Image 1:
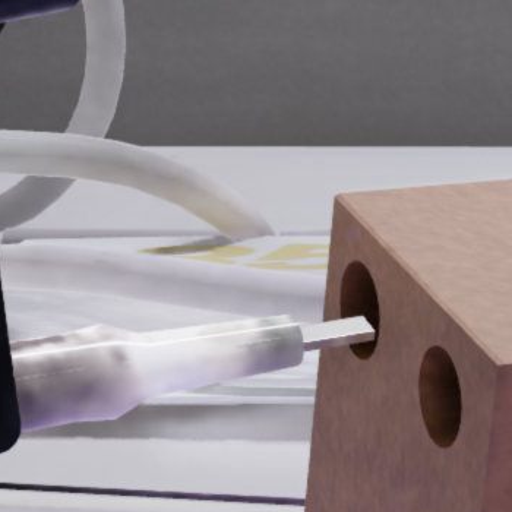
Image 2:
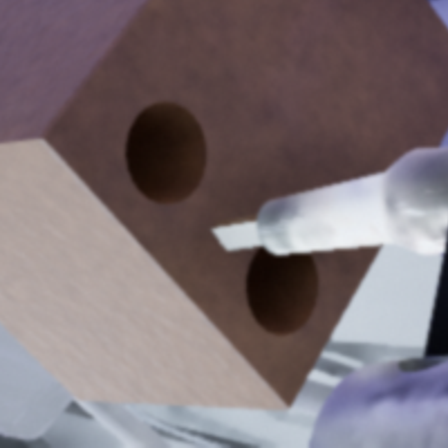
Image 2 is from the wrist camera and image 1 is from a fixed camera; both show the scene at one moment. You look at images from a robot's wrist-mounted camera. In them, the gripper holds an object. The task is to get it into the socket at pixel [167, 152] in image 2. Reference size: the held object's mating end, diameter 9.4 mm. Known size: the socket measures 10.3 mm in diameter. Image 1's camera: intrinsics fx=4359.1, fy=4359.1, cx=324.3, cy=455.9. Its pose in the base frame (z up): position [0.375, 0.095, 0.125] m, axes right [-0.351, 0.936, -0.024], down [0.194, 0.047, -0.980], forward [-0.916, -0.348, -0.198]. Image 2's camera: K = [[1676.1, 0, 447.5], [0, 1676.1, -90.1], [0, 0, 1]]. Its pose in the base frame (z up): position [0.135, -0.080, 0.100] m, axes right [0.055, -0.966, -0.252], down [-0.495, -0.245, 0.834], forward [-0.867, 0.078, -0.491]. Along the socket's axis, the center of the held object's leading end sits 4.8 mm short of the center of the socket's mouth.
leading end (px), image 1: (368, 327)
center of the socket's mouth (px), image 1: (439, 396)
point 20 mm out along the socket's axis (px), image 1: (252, 416)
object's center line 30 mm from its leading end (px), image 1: (91, 374)
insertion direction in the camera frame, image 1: [0.92, -0.10, 0.38]
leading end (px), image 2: (221, 236)
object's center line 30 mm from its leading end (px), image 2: (438, 199)
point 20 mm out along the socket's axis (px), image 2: (302, 138)
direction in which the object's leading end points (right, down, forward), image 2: [-0.72, 0.23, 0.65]
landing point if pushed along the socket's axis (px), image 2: (190, 238)
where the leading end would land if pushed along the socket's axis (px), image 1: (412, 323)
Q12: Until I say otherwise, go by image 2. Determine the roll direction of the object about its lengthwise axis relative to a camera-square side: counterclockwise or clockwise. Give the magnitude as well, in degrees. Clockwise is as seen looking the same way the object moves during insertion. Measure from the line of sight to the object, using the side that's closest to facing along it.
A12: counterclockwise, 34°
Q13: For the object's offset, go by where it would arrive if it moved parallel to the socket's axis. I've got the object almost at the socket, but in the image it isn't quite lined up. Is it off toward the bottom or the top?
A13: bottom
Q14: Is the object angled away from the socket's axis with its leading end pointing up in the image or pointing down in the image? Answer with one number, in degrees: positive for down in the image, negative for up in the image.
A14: +4
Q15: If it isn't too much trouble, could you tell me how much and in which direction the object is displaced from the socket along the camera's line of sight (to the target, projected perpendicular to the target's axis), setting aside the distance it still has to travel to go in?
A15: 2.5 mm away from the camera
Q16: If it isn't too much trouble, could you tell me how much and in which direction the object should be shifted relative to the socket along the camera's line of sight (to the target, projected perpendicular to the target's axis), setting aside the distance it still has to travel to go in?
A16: 2.5 mm toward the camera
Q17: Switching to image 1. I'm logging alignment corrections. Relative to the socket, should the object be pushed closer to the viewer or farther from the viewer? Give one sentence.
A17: It should be pushed closer to the viewer.
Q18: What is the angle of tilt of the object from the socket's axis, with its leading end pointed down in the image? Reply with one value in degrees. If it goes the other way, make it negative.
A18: -4
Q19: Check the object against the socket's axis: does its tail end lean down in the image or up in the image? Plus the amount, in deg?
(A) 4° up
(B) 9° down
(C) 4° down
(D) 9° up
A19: C
